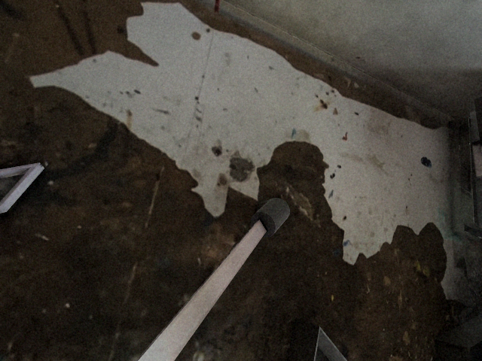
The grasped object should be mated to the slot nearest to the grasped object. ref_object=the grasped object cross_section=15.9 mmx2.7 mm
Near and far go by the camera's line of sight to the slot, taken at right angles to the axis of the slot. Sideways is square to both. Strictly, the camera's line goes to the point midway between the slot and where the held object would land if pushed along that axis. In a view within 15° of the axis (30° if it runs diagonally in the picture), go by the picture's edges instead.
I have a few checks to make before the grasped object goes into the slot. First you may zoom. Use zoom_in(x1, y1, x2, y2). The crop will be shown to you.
zoom_in(220, 180, 320, 280)
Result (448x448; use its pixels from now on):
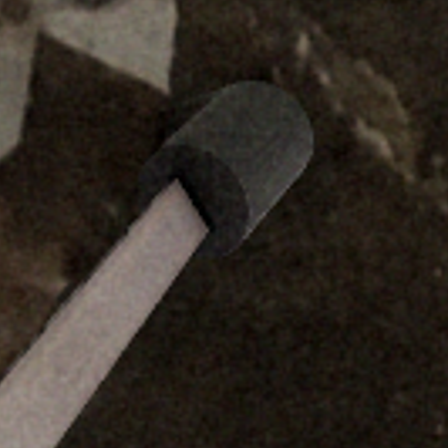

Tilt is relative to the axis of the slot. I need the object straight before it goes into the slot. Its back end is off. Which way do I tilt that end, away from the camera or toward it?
Away from the camera.

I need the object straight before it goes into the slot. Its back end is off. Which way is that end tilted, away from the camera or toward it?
Toward the camera.
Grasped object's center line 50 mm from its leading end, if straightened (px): (96, 300)
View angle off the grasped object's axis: 28 degrees

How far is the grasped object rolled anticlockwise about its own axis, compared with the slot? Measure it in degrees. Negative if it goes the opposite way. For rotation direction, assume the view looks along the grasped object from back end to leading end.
+2
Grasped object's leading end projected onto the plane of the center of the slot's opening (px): (192, 203)
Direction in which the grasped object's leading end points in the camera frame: [0.36, -0.22, 0.90]
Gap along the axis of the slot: 2.2 mm
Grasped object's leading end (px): (188, 206)
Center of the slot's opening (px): (191, 202)
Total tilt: 8 degrees
